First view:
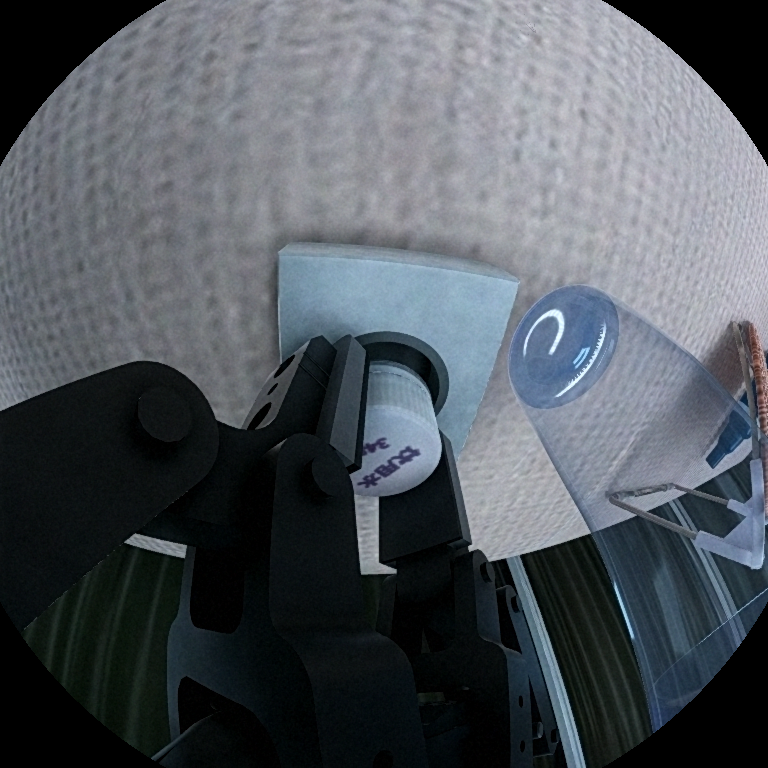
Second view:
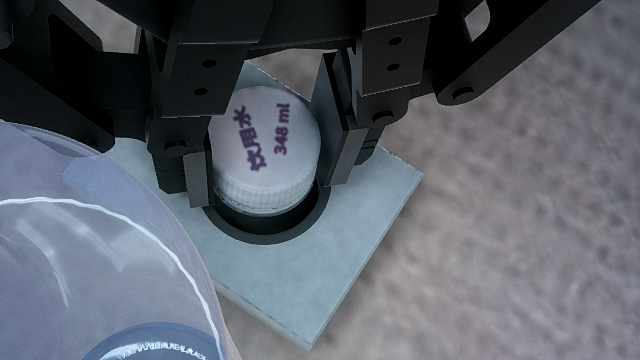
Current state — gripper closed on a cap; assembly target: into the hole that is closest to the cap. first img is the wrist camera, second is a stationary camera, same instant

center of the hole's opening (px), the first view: (382, 394)
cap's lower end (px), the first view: (375, 409)
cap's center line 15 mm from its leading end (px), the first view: (377, 447)
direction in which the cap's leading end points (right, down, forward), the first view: [-0.05, -0.54, 0.84]
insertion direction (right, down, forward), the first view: [-0.10, -0.57, 0.82]
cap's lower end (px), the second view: (261, 164)
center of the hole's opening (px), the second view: (263, 178)
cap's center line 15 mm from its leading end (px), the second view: (265, 143)
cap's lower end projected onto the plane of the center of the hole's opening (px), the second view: (261, 168)
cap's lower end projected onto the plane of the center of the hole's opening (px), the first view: (374, 400)
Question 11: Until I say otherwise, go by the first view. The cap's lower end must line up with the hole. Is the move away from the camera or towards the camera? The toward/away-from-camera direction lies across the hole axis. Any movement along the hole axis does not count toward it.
towards
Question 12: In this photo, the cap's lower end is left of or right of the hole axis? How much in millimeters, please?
left, 2.4 mm
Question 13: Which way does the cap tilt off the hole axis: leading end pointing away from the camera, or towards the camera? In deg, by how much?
away, 2 degrees
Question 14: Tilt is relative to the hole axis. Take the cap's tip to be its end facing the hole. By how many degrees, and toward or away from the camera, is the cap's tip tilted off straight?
2 degrees, away from the camera.
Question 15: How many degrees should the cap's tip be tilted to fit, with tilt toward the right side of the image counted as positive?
-3°
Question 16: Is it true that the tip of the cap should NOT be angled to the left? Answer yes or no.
no
